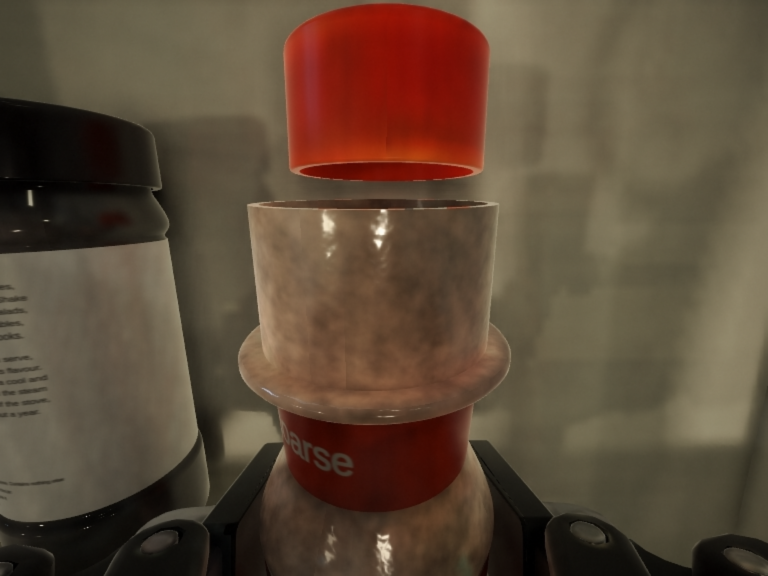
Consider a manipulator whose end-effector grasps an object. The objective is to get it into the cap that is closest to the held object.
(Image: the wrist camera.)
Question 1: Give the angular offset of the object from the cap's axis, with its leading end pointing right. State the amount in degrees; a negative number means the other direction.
0
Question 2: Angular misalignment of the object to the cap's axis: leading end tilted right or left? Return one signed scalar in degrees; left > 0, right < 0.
0
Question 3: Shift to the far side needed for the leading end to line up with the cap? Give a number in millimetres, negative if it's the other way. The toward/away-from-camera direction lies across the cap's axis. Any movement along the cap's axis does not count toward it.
27
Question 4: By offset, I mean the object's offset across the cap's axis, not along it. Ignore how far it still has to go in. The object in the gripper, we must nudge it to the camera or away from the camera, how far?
Away from the camera, 27 mm.
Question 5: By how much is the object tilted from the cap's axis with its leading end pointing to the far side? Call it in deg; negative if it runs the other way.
-4
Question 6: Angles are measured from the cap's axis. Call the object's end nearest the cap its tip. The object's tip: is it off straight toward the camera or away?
Toward, by 4°.
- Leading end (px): (374, 202)
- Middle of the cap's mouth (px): (386, 173)
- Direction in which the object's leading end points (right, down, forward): [0.00, -0.96, -0.27]
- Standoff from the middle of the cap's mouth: 7 mm
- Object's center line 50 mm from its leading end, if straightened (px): (375, 475)
